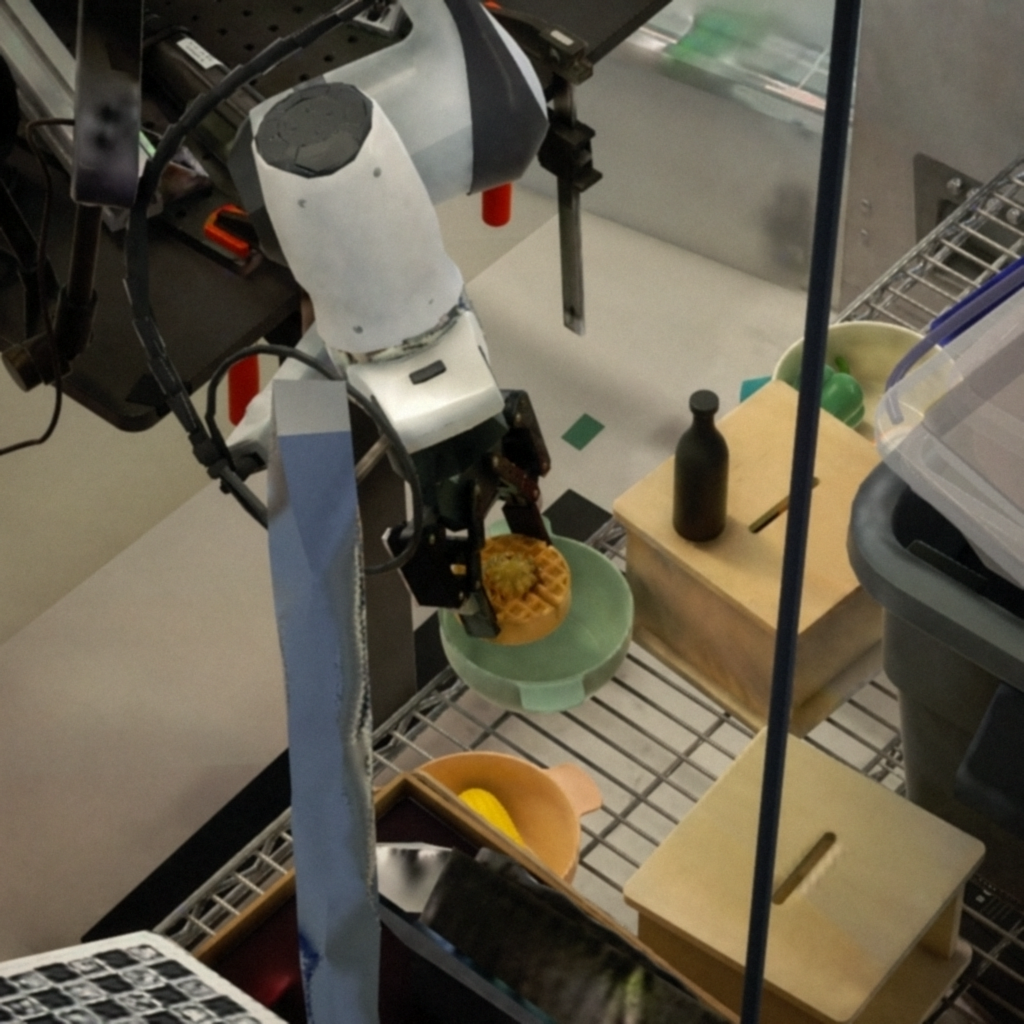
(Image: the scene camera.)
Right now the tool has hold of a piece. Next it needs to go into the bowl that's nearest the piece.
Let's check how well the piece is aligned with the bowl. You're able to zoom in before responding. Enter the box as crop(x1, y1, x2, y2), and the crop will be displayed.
crop(200, 300, 660, 760)
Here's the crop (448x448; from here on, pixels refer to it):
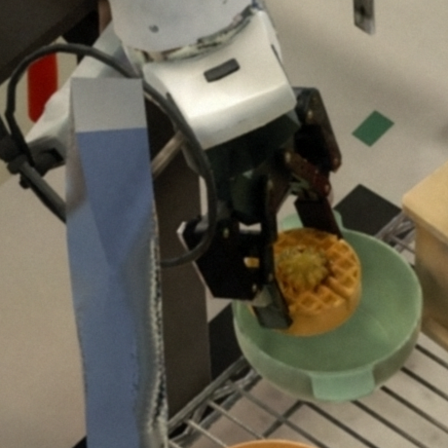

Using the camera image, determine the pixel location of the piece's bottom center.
(302, 292)

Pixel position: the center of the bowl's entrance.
(327, 300)

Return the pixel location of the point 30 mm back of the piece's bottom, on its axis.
(303, 261)

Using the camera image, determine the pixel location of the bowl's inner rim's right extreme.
(419, 300)

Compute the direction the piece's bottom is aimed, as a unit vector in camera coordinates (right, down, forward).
[-0.01, 0.66, 0.75]

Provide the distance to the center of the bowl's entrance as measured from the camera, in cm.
232.4 cm

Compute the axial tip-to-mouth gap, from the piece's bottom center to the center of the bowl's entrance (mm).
1.9 mm

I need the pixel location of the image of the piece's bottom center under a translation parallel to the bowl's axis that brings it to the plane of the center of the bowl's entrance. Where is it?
(302, 294)

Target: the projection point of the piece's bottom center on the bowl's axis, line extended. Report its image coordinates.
(327, 298)

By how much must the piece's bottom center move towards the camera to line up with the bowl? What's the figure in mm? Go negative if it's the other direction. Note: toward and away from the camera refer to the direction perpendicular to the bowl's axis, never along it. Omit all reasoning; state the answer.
4.8

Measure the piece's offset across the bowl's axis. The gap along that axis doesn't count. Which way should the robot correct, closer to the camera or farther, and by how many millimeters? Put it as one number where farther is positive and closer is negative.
-4.8 mm

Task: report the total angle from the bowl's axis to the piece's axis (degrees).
1 degree
